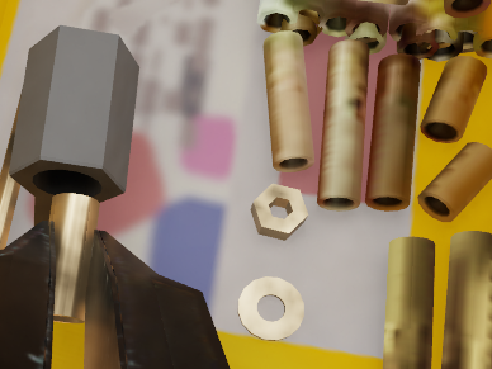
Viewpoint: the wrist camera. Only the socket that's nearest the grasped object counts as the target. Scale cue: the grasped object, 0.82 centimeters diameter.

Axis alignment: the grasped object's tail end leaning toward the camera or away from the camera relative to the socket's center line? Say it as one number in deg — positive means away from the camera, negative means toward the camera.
+3.4

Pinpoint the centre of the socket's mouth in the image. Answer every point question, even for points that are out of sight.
(67, 184)

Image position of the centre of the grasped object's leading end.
(76, 201)

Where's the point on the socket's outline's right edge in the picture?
(102, 189)

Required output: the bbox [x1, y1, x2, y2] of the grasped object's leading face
[52, 193, 99, 209]

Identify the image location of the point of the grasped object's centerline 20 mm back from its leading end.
(60, 314)

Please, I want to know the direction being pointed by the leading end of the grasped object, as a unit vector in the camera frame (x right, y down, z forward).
[0.12, -0.97, 0.23]

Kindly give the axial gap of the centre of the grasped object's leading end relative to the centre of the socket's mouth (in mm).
3 mm

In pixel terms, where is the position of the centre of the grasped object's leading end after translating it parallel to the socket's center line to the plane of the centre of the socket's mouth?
(78, 185)

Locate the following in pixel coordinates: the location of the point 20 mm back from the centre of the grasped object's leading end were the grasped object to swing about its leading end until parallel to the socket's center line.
(61, 313)

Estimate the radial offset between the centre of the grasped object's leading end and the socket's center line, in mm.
2 mm
